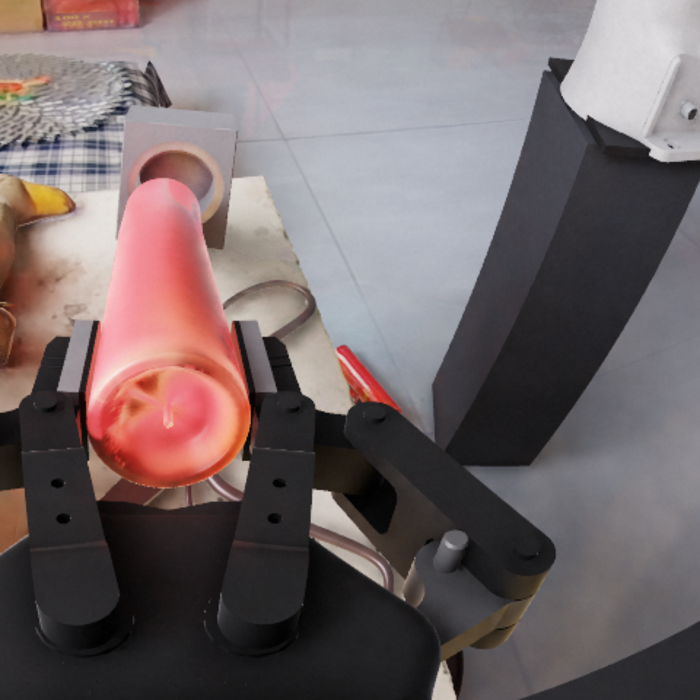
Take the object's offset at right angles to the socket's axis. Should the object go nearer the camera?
Yes
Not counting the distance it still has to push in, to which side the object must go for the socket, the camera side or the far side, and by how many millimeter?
To the camera side, 13 mm.
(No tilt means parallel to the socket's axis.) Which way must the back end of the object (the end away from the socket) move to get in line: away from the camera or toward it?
Away from the camera
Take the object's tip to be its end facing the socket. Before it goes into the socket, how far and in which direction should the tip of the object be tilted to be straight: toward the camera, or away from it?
6.3° toward the camera
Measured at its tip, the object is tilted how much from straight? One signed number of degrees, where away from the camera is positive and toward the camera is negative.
+6.3°
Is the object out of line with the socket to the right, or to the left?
left
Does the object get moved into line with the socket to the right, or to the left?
right
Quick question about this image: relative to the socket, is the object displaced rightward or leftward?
It's displaced leftward.
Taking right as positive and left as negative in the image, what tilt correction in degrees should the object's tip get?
2.6°
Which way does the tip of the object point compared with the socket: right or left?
Left
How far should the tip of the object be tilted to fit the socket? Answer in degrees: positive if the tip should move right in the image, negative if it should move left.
+2.6°
